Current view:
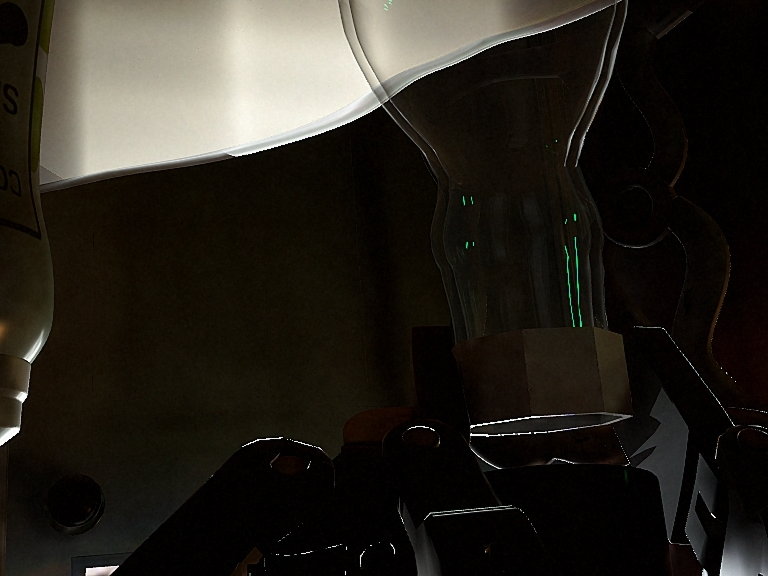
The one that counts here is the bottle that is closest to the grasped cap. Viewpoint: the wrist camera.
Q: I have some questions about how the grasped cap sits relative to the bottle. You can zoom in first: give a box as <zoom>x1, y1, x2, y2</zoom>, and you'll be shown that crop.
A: <zoom>340, 266, 650, 576</zoom>
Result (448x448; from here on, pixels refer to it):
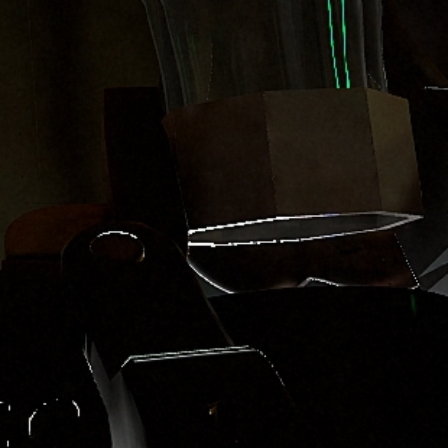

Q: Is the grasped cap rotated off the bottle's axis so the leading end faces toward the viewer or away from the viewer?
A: away

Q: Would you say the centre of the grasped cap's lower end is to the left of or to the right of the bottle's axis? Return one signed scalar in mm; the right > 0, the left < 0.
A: 0.3

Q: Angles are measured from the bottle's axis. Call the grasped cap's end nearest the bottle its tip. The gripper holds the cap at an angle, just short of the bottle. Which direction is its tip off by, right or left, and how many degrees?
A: Right, 2 degrees

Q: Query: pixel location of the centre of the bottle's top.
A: (291, 229)

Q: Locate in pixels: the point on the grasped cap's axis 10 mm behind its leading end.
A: (311, 401)

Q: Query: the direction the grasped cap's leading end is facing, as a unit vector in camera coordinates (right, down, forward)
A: [-0.02, -0.93, 0.37]

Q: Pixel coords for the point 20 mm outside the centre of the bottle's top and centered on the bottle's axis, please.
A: (312, 407)

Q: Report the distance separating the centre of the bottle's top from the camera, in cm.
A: 15.7 cm

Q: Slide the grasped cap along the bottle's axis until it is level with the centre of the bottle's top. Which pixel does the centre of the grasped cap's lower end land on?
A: (293, 230)
